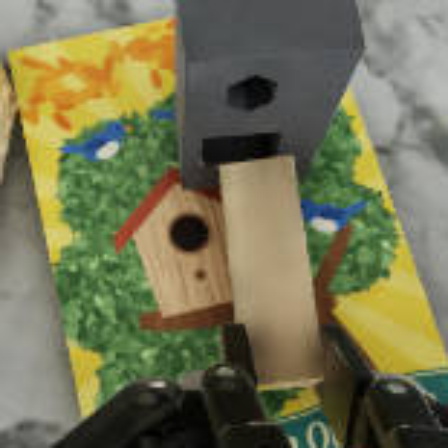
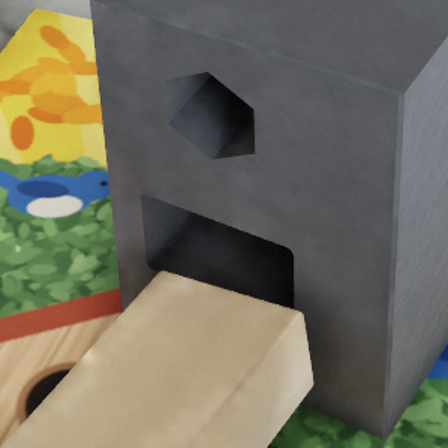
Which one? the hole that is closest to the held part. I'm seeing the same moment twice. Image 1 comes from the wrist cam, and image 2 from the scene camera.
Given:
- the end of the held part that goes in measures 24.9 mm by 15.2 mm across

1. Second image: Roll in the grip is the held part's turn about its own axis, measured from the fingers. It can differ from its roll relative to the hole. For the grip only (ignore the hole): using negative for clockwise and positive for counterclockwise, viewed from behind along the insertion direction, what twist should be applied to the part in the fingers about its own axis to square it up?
-8°
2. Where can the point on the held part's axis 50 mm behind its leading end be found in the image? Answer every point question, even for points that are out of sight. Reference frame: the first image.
(274, 309)
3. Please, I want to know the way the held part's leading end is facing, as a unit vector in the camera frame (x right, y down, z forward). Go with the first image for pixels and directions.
[-0.09, -0.96, 0.26]
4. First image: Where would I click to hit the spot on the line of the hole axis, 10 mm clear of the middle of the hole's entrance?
(243, 176)
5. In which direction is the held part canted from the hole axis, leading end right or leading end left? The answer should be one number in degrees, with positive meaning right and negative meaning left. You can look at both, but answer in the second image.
1
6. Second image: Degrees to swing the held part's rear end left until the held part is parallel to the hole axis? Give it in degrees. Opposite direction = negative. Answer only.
-1
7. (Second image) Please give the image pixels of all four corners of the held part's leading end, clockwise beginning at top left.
(160, 267), (305, 310), (316, 384), (175, 339)
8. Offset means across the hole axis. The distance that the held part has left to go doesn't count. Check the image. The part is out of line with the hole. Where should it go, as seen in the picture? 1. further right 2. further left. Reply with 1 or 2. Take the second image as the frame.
2
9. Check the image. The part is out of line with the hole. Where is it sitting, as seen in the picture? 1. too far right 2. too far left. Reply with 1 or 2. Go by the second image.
1
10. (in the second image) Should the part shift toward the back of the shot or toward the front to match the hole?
Toward the front
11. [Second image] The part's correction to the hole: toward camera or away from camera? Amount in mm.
Toward camera, 4.3 mm.
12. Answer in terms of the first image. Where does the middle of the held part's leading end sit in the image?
(255, 170)
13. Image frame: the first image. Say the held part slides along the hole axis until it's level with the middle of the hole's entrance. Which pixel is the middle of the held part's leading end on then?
(253, 159)
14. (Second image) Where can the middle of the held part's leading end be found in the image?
(237, 325)
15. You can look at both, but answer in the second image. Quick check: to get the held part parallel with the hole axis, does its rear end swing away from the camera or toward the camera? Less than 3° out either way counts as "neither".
neither
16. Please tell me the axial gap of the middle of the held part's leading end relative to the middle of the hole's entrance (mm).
4.3 mm
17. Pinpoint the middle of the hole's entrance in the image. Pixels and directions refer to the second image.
(217, 259)
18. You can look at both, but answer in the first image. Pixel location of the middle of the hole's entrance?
(240, 148)
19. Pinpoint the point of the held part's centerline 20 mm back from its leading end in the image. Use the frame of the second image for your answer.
(167, 413)
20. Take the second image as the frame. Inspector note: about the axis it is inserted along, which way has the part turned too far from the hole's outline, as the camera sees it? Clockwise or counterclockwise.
counterclockwise
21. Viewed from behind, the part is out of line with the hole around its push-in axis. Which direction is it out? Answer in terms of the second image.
Counterclockwise
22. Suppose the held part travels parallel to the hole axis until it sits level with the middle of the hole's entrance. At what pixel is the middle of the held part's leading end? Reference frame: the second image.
(251, 306)
